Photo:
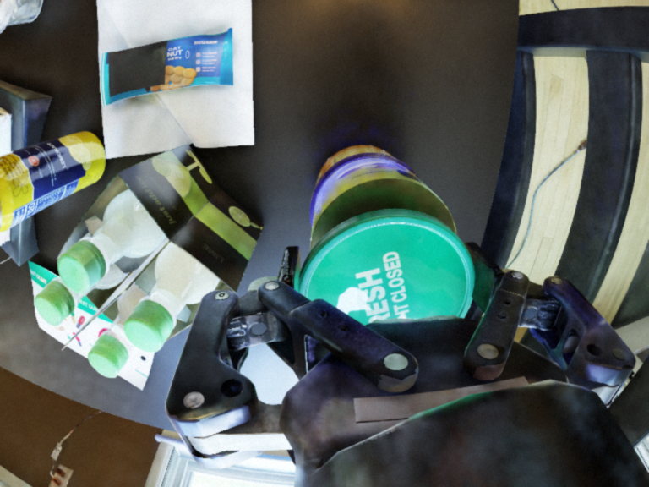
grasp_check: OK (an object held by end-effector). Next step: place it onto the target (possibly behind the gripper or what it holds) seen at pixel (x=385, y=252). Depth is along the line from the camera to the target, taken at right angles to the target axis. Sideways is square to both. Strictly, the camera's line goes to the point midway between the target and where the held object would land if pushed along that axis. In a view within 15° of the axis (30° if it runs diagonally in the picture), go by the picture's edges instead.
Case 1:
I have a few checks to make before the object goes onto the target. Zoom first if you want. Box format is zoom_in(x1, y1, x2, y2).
zoom_in(220, 40, 540, 360)
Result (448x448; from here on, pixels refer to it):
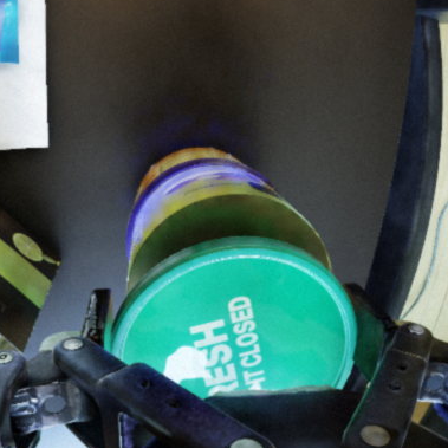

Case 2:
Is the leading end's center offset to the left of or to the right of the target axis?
left

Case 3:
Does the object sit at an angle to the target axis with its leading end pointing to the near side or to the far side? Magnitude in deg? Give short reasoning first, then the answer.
Leading end at (234, 355)
10 mm back along its center line: (239, 372)
If it were straight, that would be at (239, 372)
The difference has a component of 0.1 px to the far side
At about 2.36 px/mm, that's 0.1 / 2.36 = 0.0 mm
Its tail end leans asin(0.0 / 10) = 0° that way
=> 0°

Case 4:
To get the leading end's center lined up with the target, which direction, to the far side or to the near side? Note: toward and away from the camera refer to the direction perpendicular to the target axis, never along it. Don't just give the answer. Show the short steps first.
Leading end at (234, 355), target at (232, 297)
Gap along the axis ≈ 27.1 mm
Pushed straight on, it lands at (224, 317)
Its miss has a component of 16.8 px to the far side
Scale that way ≈ 2.18 px/mm
Offset = 16.8 / 2.18 = 7.7 mm
=> near side

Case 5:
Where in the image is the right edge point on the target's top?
(329, 264)

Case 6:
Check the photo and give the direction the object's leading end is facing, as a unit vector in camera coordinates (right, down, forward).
[0.00, -0.43, 0.90]

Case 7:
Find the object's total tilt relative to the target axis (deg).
0°
